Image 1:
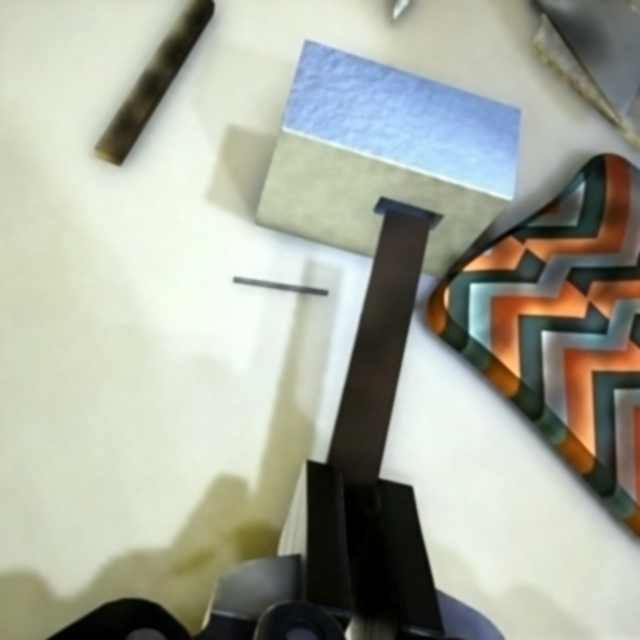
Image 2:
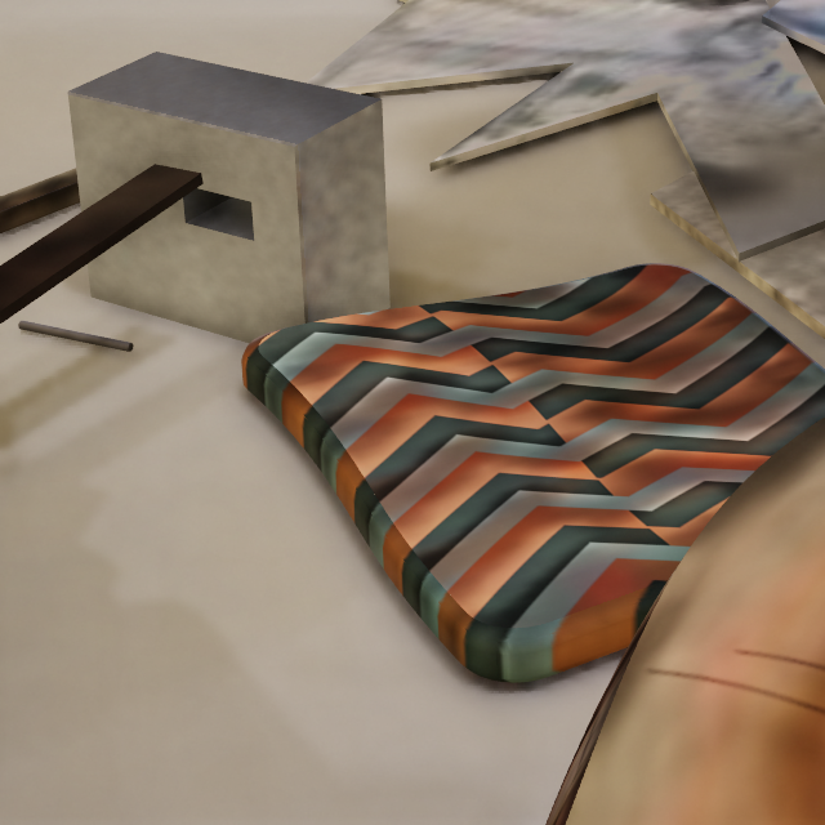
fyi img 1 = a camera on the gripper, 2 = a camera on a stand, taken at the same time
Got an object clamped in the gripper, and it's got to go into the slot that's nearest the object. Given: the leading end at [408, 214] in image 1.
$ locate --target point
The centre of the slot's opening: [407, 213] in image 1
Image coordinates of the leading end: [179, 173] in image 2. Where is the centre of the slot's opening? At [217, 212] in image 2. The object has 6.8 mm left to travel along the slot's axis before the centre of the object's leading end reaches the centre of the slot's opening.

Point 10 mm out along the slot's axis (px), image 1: [401, 249]
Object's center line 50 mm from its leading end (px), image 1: [362, 432]
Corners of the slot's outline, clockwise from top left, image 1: [380, 196], [445, 215], [433, 230], [371, 212]
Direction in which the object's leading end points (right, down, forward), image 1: [0.22, -0.93, 0.30]
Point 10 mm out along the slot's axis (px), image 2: [182, 231]
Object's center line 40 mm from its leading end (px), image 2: [27, 277]
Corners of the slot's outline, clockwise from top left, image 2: [181, 184], [251, 201], [254, 240], [185, 222]
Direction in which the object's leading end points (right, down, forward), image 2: [0.56, -0.51, 0.65]
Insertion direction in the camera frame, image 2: [0.56, -0.41, 0.72]
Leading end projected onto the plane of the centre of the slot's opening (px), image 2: [204, 160]
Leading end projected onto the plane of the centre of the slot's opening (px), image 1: [412, 189]
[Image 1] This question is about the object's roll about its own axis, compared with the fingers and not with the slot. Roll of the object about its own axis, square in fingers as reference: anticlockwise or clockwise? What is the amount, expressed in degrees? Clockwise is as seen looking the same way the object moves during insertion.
0°
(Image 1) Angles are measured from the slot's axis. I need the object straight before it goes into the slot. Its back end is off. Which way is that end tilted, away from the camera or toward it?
Away from the camera.
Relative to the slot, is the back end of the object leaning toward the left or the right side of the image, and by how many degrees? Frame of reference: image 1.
Toward the left side, 2 degrees
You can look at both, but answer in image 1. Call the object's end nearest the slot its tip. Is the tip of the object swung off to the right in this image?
Yes.
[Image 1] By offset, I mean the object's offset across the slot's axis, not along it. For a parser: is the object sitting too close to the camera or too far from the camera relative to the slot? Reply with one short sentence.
It is too close to the camera.
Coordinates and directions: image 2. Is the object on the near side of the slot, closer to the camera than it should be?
Yes
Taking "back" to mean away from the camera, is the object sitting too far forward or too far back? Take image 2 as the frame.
too far forward
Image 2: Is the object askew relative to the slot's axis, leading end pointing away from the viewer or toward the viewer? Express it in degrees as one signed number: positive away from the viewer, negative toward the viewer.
-4
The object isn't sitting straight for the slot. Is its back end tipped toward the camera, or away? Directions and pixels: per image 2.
Away
